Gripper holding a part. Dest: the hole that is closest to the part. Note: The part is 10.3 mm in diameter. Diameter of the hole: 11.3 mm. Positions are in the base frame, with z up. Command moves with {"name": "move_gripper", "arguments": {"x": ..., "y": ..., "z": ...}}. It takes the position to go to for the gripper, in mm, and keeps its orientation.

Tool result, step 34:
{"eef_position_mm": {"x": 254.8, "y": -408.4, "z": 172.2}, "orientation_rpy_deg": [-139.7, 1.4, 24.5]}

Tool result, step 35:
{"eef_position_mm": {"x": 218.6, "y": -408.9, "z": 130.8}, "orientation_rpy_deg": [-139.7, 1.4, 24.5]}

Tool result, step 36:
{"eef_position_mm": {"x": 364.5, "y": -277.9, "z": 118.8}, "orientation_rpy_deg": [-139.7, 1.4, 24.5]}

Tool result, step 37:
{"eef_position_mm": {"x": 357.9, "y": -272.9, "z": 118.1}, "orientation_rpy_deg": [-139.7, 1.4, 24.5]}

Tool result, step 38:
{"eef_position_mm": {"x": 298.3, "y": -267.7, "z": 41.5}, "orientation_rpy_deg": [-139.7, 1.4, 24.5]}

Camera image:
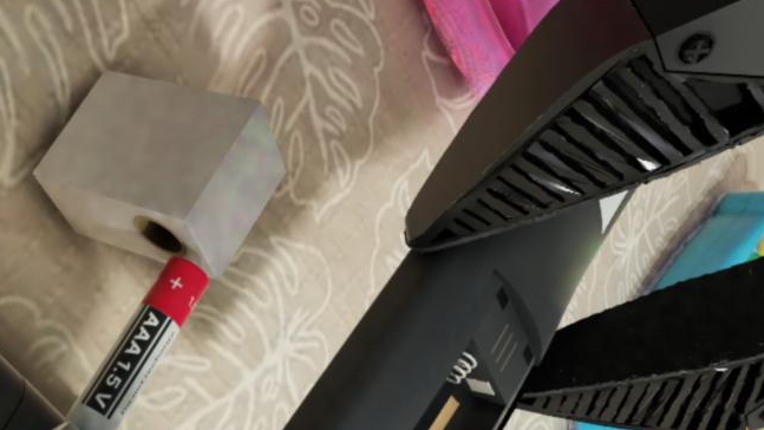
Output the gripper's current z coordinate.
41.5 mm
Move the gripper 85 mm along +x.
{"name": "move_gripper", "arguments": {"x": 383.3, "y": -267.7, "z": 41.5}}
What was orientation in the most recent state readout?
[-139.7, 1.4, 24.5]
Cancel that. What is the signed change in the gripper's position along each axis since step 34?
{"x": 43.5, "y": 140.7, "z": -130.7}
